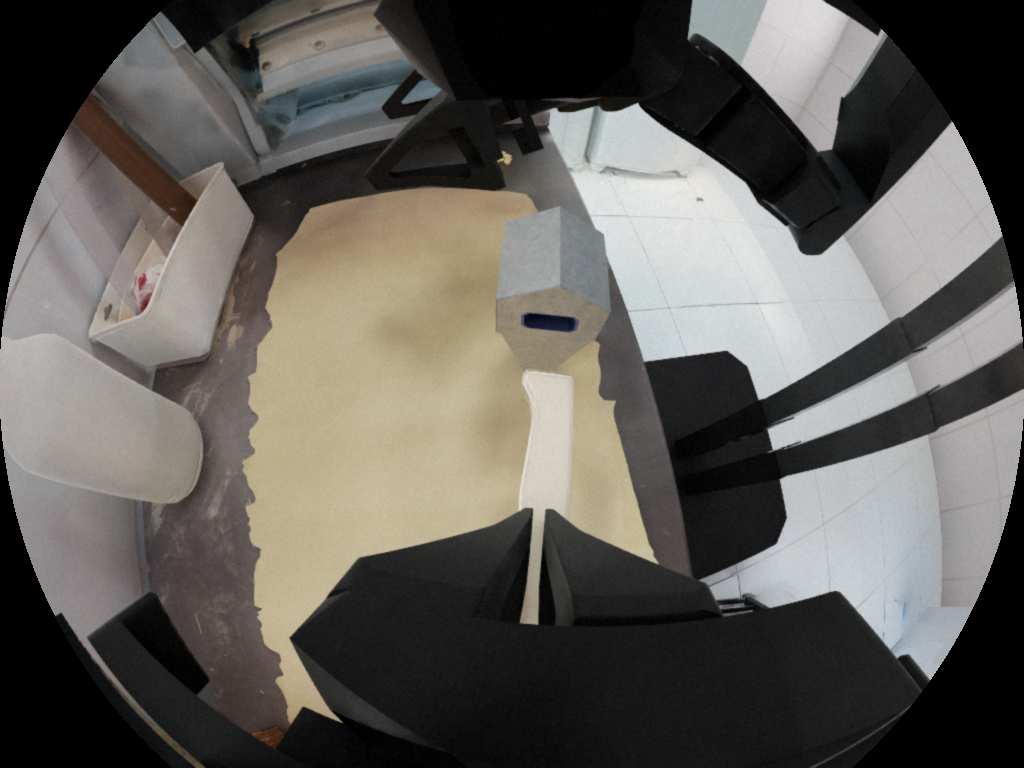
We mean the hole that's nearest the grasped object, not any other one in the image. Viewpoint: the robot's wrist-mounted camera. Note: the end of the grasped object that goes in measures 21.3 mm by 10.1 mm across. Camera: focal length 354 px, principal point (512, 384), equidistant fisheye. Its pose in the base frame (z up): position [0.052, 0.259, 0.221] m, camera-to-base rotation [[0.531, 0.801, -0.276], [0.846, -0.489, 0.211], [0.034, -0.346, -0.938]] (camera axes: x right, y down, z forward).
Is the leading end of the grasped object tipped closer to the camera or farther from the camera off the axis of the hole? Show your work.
If it were straight, the grasped object would be seen about 68° from end-on
It's seen about 61° from end-on
Its tail end leans 68 - 61 = 7° closer to the camera, so its leading end points farther from the camera
=> farther

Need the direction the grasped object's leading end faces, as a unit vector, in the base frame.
[-0.79, 0.61, -0.11]

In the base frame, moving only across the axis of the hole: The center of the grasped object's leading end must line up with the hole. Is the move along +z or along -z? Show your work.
Move right ≈ -0.1 mm, along [0.59, 0.80, 0.11]
Move farther from the camera ≈ 3.3 mm, along [0.07, 0.09, -0.99]
z: -0.1 × 0.11 + 3.3 × -0.99 = -3.3 mm
=> -z

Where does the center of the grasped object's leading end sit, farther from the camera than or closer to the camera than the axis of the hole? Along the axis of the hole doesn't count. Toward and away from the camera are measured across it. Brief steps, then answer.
Leading end at (547, 374), hole at (549, 322)
Gap along the axis ≈ 26.5 mm
Pushed straight in, it lands at (550, 319)
Its miss has a component of 3.8 px closer to the camera
Scale that way ≈ 1.15 px/mm
Offset = 3.8 / 1.15 = 3.3 mm
=> closer

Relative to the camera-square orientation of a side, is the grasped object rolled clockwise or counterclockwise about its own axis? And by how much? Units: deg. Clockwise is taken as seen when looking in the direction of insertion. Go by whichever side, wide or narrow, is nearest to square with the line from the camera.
clockwise, 9°

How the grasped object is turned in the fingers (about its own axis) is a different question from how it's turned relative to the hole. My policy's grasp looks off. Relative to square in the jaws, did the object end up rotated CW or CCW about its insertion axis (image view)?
CW
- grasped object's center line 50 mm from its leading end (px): (540, 497)
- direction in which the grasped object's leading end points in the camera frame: [0.09, -0.89, 0.45]
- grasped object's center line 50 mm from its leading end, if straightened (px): (541, 499)
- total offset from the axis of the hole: 3.3 mm
